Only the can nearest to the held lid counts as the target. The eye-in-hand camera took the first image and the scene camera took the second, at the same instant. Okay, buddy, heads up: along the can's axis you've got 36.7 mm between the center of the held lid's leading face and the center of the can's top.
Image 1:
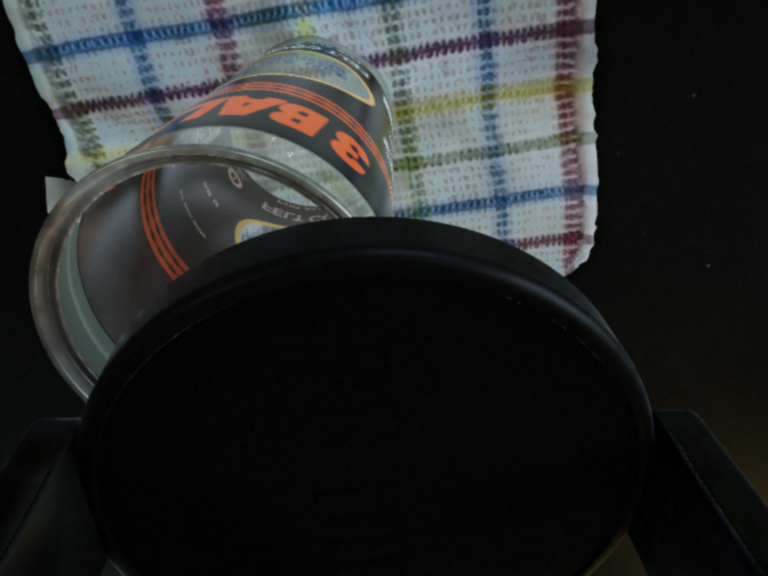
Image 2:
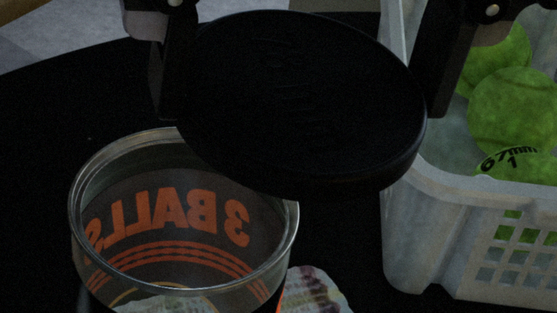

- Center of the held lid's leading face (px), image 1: [369, 455]
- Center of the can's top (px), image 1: [215, 327]
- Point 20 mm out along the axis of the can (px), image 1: [187, 388]
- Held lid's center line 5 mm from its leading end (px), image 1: [371, 481]
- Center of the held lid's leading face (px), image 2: [296, 109]
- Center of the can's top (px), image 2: [185, 202]
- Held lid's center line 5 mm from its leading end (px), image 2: [299, 97]
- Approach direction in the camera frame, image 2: [-0.12, 0.73, 0.67]
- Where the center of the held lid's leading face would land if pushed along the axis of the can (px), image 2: [281, 193]
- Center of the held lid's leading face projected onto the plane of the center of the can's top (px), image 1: [374, 326]

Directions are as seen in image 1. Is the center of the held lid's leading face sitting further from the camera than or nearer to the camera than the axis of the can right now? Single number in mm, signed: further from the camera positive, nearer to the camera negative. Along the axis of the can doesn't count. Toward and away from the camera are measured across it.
-9

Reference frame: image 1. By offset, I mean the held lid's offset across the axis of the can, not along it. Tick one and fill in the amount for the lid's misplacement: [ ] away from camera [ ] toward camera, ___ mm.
Toward camera, 9 mm

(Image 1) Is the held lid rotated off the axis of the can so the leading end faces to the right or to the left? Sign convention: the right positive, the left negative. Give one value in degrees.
-4

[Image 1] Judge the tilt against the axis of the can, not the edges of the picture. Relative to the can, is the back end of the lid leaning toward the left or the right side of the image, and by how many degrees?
Toward the right side, 4 degrees

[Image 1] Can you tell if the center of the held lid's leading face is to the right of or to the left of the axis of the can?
Right

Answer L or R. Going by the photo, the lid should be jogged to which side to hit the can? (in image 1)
L

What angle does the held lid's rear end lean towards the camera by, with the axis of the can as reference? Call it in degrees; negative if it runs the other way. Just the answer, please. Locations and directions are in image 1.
-1

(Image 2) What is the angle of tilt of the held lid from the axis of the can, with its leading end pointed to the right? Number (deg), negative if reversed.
-4

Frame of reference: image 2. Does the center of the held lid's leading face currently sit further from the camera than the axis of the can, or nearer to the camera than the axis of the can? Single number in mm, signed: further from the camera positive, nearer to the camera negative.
10

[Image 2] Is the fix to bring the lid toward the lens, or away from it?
Toward the lens, 10 mm.

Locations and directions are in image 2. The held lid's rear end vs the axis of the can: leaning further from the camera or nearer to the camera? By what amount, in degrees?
Nearer, 1 deg

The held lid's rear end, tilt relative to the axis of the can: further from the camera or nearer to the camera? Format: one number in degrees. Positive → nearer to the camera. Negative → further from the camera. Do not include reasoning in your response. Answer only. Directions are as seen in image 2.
1
